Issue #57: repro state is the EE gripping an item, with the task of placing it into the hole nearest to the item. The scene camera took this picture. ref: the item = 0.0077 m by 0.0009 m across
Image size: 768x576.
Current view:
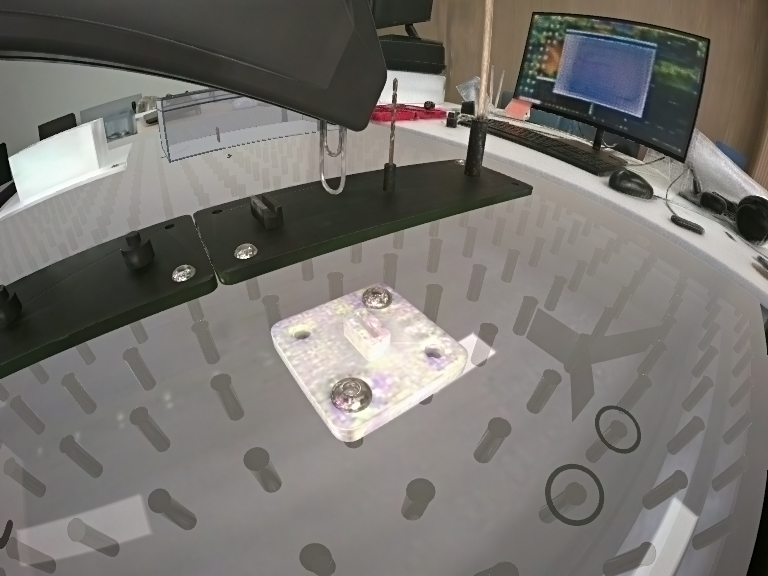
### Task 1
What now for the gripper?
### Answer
Turn the item 9 degrees clockwise, as seen from its top. Shift the item 7.4 mm right and 3.2 mm to the near side. Then slide it straight in.
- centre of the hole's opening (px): [366, 324]
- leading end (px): [331, 194]
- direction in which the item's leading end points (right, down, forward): [-0.07, 0.81, 0.58]
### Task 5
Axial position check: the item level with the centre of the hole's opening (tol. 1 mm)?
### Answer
no
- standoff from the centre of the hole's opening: 32.2 mm
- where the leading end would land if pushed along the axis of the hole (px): [336, 316]
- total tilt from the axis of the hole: 2 degrees
